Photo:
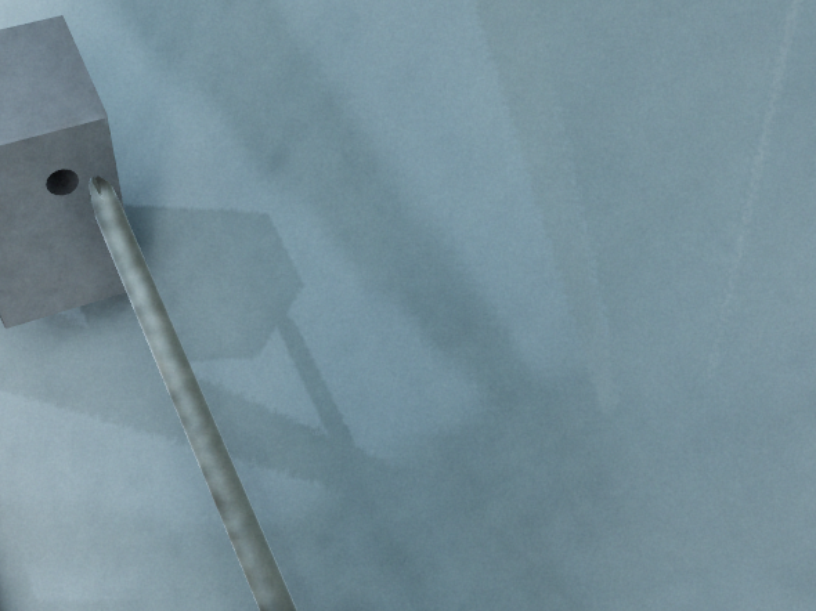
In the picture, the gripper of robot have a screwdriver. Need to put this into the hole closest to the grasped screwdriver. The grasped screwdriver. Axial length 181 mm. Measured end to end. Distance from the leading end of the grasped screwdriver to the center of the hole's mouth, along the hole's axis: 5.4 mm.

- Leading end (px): [94, 178]
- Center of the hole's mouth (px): [62, 182]
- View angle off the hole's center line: 45°
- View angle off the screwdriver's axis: 47°
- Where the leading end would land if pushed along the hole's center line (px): [85, 157]
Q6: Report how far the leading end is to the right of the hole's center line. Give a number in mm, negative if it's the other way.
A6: 5.8
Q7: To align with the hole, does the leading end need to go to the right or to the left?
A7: Left
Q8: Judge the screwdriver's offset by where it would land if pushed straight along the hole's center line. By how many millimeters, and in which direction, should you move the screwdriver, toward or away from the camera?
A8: 3.7 mm away from the camera
